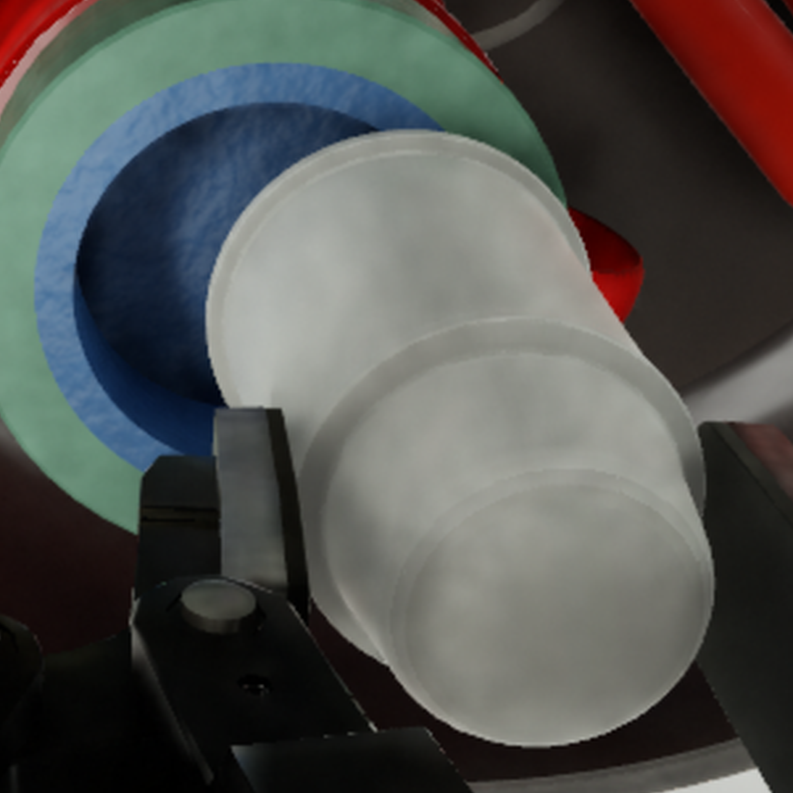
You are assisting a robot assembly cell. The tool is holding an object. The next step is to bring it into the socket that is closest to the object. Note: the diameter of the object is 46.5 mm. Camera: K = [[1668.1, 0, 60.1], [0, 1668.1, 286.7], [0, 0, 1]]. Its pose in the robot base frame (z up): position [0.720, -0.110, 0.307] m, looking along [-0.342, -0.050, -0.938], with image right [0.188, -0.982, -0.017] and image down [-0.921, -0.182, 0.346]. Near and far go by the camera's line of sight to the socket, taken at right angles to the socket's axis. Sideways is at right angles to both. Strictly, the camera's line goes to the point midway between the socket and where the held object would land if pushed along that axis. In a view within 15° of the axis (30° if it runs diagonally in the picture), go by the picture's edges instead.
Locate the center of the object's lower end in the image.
(395, 313)
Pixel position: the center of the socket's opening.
(268, 292)
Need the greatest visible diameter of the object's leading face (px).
387
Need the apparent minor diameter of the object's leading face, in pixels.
349
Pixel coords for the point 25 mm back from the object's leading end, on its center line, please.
(439, 396)
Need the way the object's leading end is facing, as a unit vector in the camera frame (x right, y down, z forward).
[0.00, -0.35, 0.94]
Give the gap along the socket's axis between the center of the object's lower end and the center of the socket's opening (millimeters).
1.1
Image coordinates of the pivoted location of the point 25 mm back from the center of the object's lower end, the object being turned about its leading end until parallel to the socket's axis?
(435, 396)
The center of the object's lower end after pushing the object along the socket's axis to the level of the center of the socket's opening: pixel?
(394, 309)
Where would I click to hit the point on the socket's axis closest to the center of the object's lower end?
(269, 296)
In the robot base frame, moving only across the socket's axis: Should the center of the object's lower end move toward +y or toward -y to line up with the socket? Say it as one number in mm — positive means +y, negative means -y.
+15.7
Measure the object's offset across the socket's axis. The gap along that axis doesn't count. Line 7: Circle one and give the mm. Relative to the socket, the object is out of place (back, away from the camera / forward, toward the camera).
Back, away from the camera, 7.9 mm
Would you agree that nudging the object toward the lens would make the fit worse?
No
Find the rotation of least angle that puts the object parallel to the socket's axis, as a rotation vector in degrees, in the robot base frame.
[-1, 0, 0]
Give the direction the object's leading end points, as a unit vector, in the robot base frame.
[0.00, 0.01, -1.00]
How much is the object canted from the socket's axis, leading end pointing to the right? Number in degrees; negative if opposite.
-0.7
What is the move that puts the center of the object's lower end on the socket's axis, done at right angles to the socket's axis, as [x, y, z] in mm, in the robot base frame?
[-0.8, 15.7, 0.0]
